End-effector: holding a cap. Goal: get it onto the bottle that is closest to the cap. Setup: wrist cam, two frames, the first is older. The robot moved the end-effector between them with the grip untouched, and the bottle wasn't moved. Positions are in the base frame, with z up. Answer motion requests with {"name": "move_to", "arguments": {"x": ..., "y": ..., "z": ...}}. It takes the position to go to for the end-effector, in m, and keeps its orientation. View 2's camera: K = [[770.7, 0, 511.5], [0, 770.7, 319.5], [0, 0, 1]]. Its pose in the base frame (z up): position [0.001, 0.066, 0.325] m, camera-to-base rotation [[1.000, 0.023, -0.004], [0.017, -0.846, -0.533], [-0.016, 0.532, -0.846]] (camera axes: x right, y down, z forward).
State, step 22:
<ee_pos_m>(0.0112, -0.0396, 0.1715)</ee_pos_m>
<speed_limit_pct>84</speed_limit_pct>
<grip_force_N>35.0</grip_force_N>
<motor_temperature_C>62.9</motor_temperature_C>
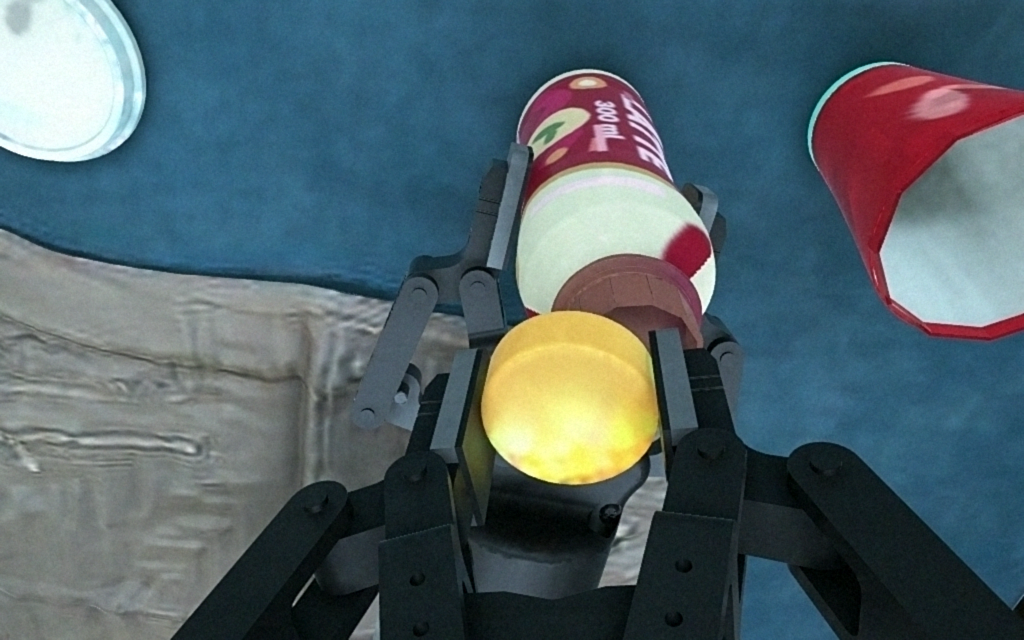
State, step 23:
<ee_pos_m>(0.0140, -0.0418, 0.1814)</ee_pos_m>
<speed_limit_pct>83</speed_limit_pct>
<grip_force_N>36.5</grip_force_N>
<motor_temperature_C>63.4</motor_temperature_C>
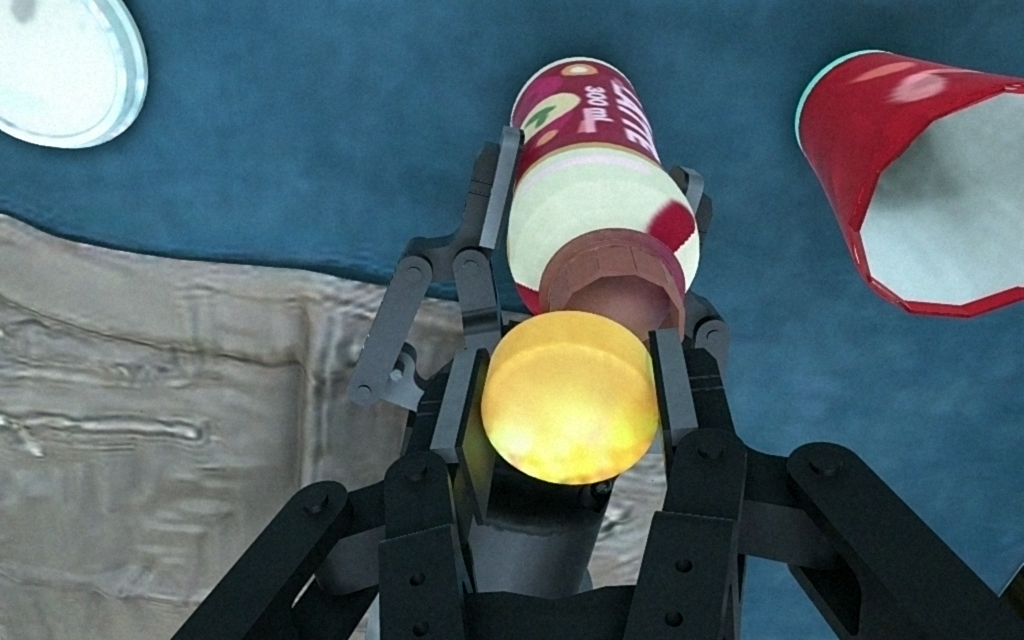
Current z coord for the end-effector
0.1814
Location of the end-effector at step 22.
(0.0112, -0.0396, 0.1715)
